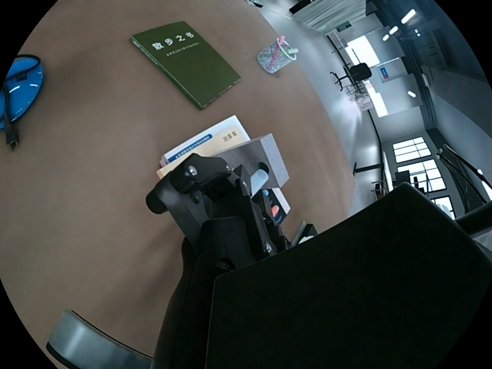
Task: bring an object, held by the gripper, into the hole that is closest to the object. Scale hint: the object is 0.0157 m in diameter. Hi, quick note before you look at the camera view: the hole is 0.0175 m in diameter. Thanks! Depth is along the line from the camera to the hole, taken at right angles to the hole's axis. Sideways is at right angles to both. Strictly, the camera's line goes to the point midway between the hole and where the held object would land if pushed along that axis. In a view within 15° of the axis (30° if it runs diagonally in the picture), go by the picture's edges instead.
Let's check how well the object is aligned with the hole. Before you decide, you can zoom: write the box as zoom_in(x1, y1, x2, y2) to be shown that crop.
zoom_in(200, 130, 300, 230)
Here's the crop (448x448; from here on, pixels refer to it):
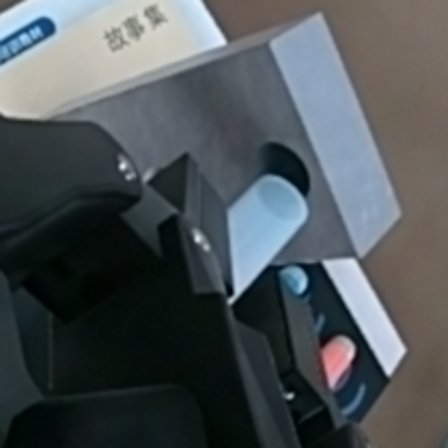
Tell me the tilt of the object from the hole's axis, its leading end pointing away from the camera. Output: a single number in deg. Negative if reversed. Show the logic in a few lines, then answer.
Leading end at (281, 200)
20 mm back along its center line: (233, 250)
If it were straight, that would be at (234, 240)
The difference has a component of 7.8 px further from the camera
At about 2.72 px/mm, that's 7.8 / 2.72 = 2.9 mm
Its back end leans asin(2.9 / 20) = 8° that way, so its leading end points nearer to the camera
Answer: -8
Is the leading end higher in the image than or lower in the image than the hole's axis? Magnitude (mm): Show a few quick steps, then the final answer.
Leading end at (281, 200), hole at (280, 174)
Gap along the axis ≈ 2.0 mm
Pushed straight in, it lands at (285, 196)
Its miss has a component of 20.8 px toward the bottom of the picture
Scale that way ≈ 4.02 px/mm
Offset = 20.8 / 4.02 = 5.2 mm
Answer: lower, 5.2 mm
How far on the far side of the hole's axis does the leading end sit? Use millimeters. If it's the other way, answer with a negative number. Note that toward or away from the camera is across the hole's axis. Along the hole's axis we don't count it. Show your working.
Leading end at (281, 200), hole at (280, 174)
Gap along the axis ≈ 2.0 mm
Pushed straight in, it lands at (285, 196)
Its miss has a component of 10.5 px further from the camera
Scale that way ≈ 2.83 px/mm
Offset = 10.5 / 2.83 = 3.7 mm
Answer: 3.7
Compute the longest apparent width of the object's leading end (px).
61 px
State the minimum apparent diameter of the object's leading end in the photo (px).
36 px
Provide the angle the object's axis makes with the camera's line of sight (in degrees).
54 degrees
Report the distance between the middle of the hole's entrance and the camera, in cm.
20.2 cm
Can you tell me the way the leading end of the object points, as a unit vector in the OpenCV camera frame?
[0.61, -0.62, 0.50]
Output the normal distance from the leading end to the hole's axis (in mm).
6.4 mm
